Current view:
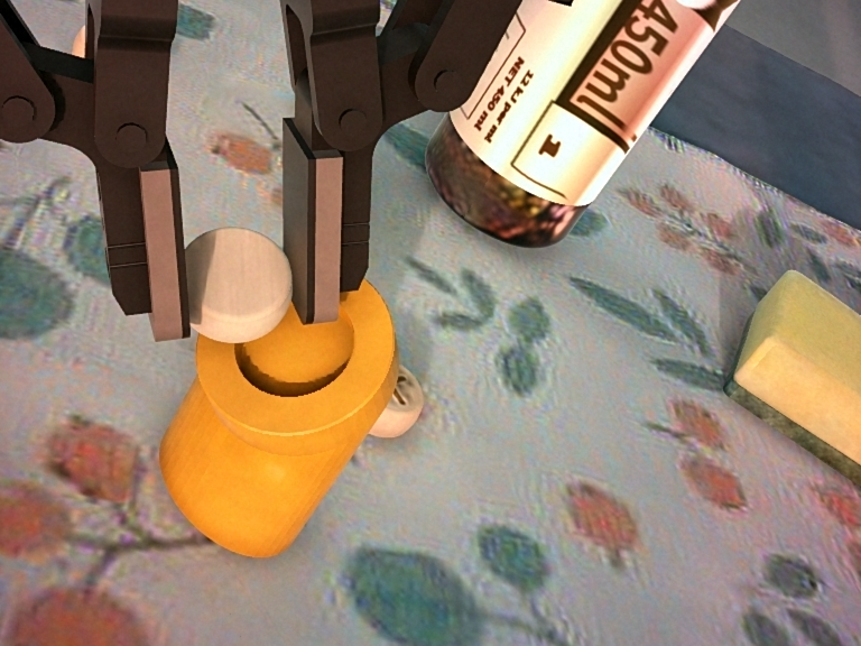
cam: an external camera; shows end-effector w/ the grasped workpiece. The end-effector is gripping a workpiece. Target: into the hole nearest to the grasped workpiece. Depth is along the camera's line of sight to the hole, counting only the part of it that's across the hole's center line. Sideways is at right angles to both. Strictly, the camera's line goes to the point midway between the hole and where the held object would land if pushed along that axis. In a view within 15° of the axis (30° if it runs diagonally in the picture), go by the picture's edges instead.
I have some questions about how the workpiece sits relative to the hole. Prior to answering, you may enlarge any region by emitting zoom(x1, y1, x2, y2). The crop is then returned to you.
zoom(60, 140, 420, 500)
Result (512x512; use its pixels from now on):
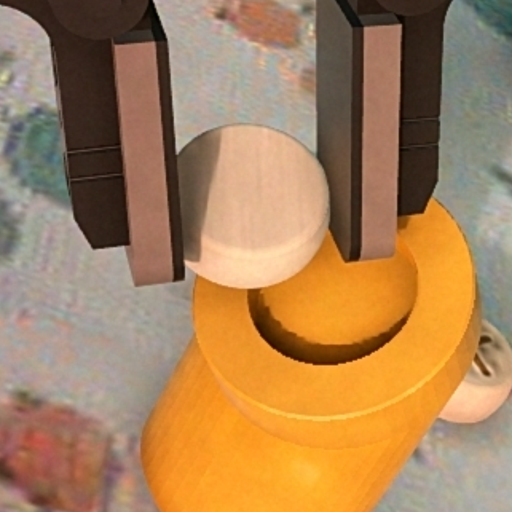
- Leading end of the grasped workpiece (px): (244, 223)
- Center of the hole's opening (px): (332, 287)
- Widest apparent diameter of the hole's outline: 174 px
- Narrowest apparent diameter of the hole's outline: 148 px
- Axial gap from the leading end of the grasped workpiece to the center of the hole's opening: 5.6 mm
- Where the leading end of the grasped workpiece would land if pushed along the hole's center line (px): (252, 242)
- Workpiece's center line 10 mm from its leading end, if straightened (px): (229, 187)
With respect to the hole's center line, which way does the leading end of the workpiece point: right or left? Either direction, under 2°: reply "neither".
Left
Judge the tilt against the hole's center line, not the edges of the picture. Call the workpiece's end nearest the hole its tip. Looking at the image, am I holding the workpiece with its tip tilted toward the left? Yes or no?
Yes
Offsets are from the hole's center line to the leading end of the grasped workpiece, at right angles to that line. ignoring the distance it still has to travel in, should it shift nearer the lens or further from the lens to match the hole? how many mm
nearer the lens, 12.4 mm
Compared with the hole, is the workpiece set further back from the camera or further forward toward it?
Further back
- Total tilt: 16°
